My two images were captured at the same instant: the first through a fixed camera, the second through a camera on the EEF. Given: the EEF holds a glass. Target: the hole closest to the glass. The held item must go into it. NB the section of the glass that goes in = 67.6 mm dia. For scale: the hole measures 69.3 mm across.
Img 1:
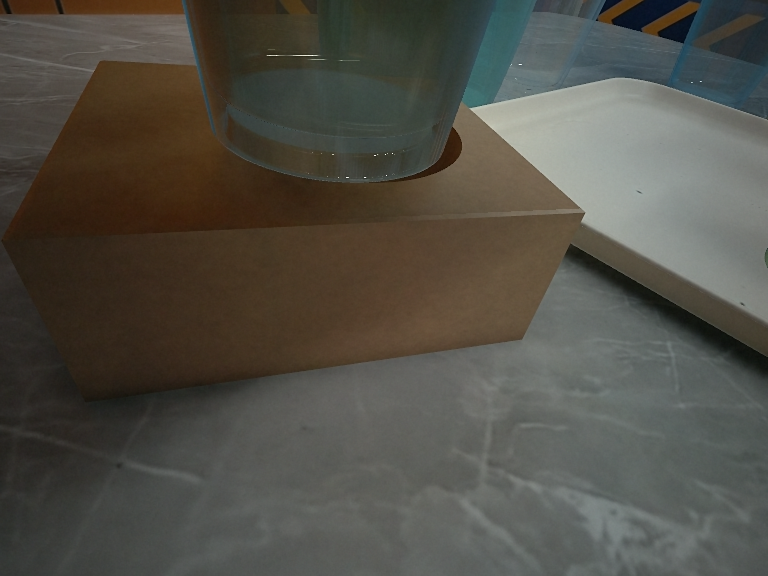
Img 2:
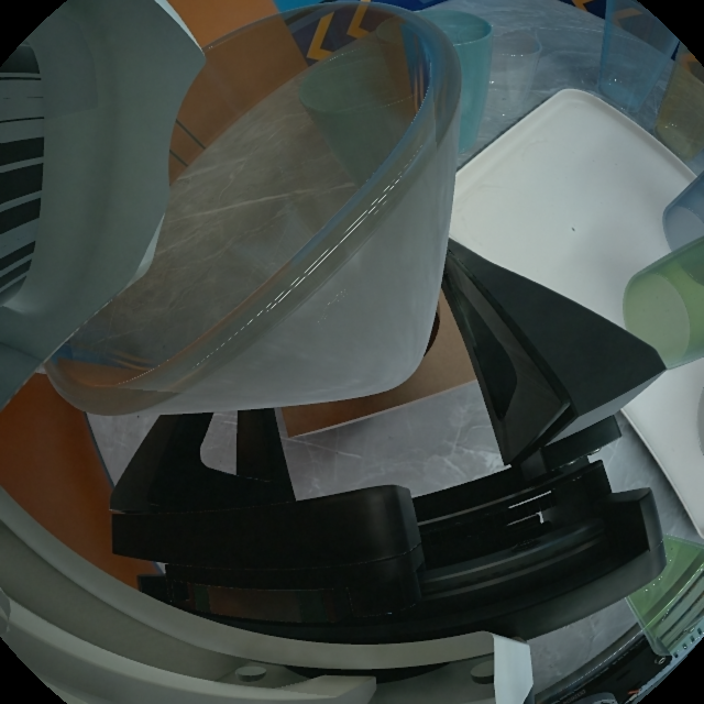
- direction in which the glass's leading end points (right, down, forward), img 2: [0.27, 0.19, 0.94]
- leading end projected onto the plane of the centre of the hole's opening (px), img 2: x=371, y=338
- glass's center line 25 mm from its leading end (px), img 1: x=339, y=24
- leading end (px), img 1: x=331, y=132
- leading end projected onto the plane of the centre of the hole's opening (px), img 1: x=331, y=140
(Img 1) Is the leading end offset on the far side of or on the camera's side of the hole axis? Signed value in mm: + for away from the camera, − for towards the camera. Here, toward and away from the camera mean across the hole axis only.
-12.7
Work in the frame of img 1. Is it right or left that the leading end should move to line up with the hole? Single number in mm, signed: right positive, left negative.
3.3
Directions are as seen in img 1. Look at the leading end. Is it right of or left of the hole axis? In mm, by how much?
left, 3.3 mm
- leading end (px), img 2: x=370, y=337
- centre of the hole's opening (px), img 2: x=376, y=314
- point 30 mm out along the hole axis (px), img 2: x=362, y=296
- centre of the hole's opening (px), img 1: x=344, y=124
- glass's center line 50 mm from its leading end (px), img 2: x=342, y=306
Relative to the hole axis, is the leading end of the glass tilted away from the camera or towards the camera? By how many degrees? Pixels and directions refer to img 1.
towards, 1 degree
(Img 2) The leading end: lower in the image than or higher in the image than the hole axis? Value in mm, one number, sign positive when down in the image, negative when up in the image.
12.9
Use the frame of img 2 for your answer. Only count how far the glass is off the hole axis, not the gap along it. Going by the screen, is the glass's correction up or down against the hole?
The correction is up on the screen.
